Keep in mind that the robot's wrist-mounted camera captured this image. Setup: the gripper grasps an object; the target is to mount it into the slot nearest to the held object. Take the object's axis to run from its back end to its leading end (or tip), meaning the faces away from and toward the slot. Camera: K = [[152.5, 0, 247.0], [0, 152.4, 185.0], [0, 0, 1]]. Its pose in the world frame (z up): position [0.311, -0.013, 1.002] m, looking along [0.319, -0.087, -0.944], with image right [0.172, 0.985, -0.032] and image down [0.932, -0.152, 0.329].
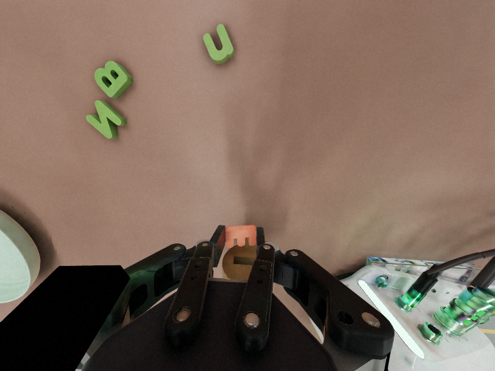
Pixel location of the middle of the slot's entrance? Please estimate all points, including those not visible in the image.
(249, 261)
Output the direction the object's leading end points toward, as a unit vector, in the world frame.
[0.98, -0.22, -0.01]
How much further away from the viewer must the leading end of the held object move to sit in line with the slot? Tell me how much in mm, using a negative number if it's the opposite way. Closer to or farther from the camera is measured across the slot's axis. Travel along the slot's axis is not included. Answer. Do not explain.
-8.8
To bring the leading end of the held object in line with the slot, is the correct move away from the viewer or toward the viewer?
toward
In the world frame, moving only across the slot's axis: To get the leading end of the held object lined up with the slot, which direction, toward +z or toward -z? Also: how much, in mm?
+z, 8.9 mm
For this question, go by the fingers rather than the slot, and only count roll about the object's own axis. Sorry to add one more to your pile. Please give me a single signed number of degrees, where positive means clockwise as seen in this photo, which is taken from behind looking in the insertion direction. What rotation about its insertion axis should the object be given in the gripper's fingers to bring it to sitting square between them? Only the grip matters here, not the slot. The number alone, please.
11
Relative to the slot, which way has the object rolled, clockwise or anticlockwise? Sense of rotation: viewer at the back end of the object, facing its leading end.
anticlockwise
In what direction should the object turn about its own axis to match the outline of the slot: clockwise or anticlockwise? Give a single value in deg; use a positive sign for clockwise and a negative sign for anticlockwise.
11
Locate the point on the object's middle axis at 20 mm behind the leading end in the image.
(241, 228)
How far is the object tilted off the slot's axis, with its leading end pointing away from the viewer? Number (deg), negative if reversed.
0
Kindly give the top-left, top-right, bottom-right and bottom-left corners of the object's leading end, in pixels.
(226, 242), (254, 240), (255, 245), (226, 248)
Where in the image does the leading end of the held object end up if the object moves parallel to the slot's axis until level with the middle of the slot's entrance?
(240, 253)
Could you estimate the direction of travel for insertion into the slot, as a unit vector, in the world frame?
[0.97, -0.23, 0.00]
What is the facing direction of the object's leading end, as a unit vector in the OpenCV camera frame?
[-0.05, 0.94, 0.34]
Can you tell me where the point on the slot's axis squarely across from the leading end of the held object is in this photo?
(250, 251)
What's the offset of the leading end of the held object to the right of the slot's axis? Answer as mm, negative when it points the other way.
-10.3
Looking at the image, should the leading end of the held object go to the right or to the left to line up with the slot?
right
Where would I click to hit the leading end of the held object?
(240, 244)
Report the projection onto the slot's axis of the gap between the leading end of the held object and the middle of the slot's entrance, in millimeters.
12.6 mm
